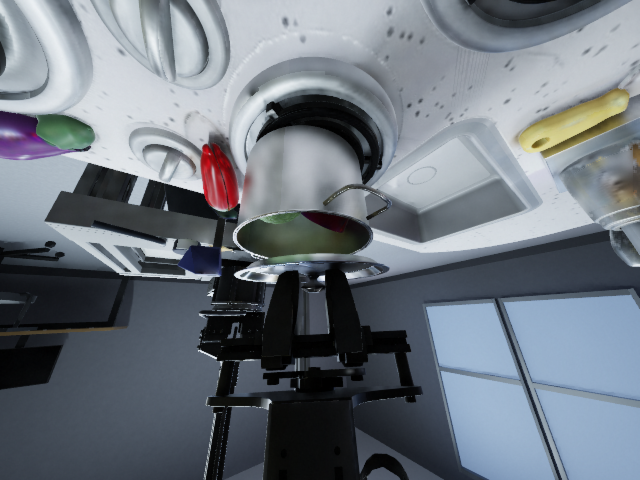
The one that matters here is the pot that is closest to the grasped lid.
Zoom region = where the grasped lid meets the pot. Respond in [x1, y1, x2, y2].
[220, 90, 510, 380]
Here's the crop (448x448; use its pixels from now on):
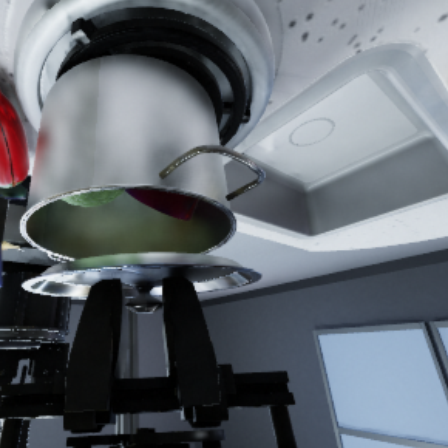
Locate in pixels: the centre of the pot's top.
(131, 239)
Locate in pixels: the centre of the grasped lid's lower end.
(143, 274)
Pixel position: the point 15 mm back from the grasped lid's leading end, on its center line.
(144, 309)
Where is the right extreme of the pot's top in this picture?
(233, 237)
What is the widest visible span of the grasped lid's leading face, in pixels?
202 px
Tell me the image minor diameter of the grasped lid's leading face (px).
34 px
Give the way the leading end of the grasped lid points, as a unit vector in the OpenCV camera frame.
[-0.04, -0.95, 0.30]
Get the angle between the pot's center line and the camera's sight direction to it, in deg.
69.7 deg
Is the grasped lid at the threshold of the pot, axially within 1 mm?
no
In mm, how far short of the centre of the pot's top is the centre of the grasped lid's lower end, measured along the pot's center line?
16 mm
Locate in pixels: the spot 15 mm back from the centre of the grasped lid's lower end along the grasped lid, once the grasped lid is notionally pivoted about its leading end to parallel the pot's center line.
(144, 309)
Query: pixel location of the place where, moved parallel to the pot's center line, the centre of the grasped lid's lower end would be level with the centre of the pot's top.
(143, 240)
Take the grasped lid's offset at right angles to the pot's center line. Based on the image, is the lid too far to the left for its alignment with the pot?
No
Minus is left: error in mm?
5 mm
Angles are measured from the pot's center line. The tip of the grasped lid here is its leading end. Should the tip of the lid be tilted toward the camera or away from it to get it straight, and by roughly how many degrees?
Away from the camera, 4.4°
